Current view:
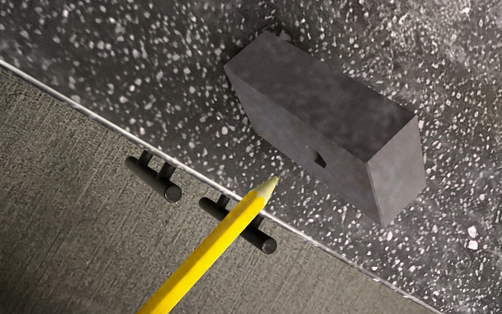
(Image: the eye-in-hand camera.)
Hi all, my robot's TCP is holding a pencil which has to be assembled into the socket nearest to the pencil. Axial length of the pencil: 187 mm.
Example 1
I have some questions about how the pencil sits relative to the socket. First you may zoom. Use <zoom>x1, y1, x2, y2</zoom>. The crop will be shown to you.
<zoom>210, 70, 370, 230</zoom>
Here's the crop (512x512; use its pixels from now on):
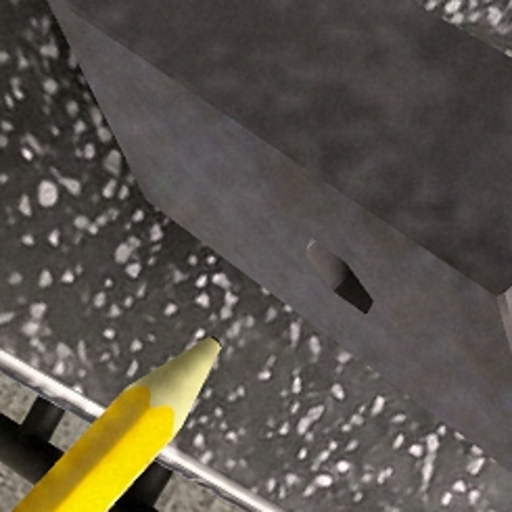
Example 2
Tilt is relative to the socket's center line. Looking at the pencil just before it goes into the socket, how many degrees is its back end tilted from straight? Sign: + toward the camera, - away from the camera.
+9.6°
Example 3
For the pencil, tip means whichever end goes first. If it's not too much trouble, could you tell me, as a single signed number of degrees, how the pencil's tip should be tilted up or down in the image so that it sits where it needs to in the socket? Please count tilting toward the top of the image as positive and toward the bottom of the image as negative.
-4.5°
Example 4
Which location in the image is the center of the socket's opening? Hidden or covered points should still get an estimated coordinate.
(338, 276)
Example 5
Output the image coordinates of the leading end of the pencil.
(216, 340)
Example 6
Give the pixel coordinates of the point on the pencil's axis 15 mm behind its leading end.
(124, 440)
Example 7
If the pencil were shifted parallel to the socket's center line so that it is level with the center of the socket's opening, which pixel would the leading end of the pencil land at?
(315, 249)
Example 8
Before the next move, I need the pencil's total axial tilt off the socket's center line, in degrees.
10.6
